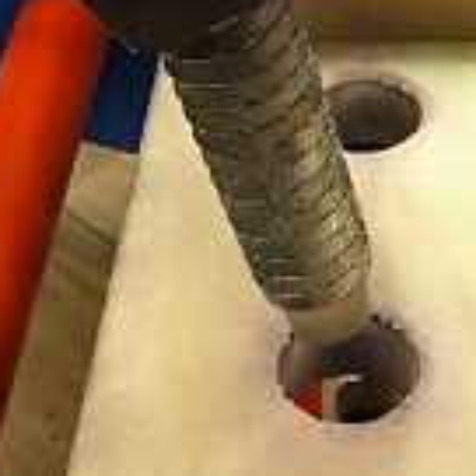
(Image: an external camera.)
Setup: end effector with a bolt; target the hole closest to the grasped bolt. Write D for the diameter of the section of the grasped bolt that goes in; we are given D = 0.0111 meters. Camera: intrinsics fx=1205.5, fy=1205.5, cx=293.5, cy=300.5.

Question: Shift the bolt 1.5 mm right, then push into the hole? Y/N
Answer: No. Swing the bolt's back end 12° right, pivoting on its leading end. Then make that move, and push it straight in.
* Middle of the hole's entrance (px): (348, 365)
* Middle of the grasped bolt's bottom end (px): (331, 315)
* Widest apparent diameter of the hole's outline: 139 px
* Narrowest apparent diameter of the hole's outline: 108 px
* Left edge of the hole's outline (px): (278, 367)
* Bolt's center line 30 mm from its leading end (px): (246, 78)
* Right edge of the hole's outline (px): (418, 363)
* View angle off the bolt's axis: 42°
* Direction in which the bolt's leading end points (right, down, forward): [0.25, 0.64, 0.73]
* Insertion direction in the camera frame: [0.05, 0.67, 0.74]
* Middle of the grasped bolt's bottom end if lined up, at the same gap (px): (347, 317)
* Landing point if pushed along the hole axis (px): (333, 363)
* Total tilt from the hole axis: 12°
